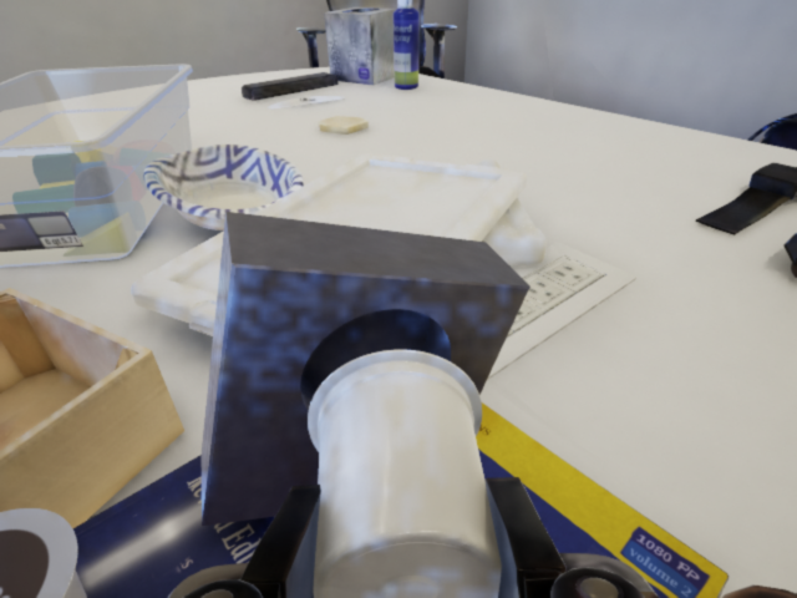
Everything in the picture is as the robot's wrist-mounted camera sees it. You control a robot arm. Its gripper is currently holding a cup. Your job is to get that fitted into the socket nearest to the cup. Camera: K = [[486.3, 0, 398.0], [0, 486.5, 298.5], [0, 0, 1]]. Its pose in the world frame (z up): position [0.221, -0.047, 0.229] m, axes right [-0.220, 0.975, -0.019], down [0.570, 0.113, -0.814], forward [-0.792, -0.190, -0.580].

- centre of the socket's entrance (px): (379, 374)
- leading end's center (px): (395, 420)
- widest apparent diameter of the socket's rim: 158 px
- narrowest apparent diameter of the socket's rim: 111 px
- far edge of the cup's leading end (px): (417, 476)
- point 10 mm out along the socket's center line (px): (388, 397)
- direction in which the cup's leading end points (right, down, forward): [-0.06, -0.51, 0.86]
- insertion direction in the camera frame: [-0.32, -0.54, 0.77]
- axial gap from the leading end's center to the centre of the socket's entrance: 22.1 mm
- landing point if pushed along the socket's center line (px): (373, 367)
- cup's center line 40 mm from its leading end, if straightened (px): (455, 560)
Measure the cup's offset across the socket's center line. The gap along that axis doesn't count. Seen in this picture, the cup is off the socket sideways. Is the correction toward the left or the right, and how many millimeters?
Toward the right, 0.9 mm
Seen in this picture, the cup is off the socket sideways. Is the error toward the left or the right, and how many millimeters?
Toward the left, 0.9 mm
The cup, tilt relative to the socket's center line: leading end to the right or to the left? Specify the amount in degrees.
right, 13°
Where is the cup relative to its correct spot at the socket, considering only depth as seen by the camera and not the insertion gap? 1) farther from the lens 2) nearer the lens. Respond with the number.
2
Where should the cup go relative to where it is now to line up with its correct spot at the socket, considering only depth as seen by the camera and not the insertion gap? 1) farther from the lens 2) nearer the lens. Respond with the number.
1
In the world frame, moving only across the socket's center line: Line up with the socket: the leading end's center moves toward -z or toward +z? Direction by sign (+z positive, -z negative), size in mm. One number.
-3.6
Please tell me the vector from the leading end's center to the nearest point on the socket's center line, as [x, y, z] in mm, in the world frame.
[-1.0, 1.6, -3.6]
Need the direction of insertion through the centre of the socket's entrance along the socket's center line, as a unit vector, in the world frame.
[-0.85, -0.52, 0.00]
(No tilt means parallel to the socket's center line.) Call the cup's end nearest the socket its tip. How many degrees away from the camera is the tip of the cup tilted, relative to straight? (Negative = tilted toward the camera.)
9°
